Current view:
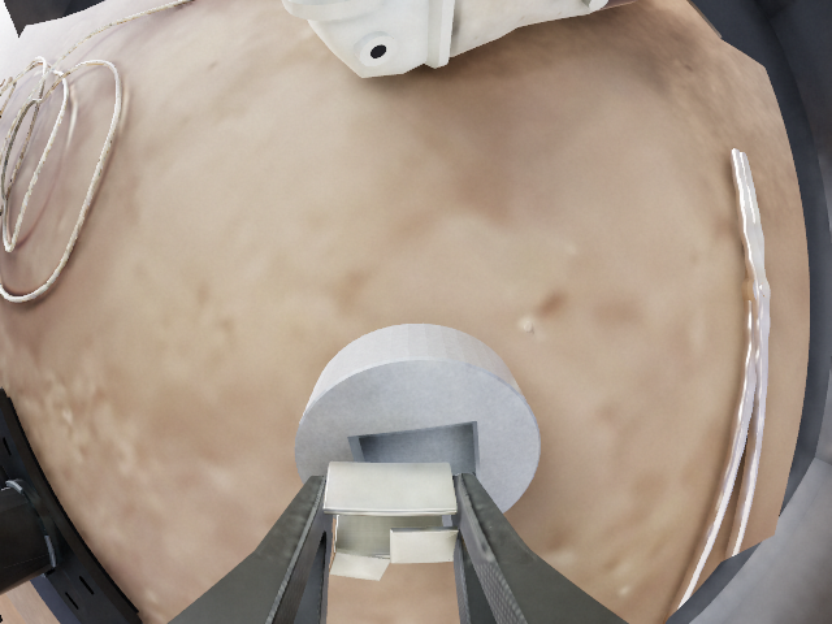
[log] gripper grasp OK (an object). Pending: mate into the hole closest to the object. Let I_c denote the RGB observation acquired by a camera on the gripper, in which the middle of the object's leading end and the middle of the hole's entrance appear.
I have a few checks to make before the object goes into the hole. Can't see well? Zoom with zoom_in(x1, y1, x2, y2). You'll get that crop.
zoom_in(260, 324, 560, 624)
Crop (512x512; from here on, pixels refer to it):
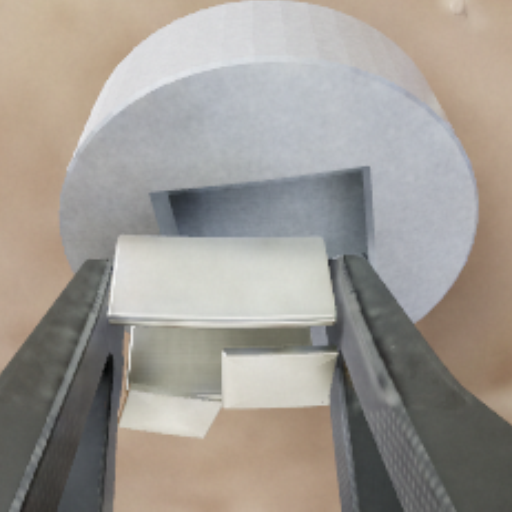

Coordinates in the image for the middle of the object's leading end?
[220, 276]

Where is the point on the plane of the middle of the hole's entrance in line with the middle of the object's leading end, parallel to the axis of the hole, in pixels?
[221, 247]

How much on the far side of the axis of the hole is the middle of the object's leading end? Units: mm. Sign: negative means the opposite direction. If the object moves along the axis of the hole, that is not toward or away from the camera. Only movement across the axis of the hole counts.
0

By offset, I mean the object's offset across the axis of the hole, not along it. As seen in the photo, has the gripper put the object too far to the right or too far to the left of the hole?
It has put it too far to the left.

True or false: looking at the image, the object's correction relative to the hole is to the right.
True

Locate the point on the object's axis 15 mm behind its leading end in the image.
[221, 349]

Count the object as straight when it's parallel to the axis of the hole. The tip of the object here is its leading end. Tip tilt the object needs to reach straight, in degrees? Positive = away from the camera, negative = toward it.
+8°

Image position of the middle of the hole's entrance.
[270, 249]

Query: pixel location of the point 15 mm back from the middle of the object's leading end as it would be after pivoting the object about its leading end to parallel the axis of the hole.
[217, 342]

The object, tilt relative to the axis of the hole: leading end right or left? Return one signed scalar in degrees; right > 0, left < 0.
-2

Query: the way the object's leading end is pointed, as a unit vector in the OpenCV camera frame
[-0.06, -0.45, 0.89]

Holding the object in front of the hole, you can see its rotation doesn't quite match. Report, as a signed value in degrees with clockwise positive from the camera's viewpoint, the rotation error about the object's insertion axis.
+10 degrees

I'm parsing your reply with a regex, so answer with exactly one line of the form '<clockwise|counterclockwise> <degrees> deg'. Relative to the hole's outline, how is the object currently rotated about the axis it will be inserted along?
clockwise 10 deg

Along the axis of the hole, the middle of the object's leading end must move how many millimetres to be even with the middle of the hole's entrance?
7 mm
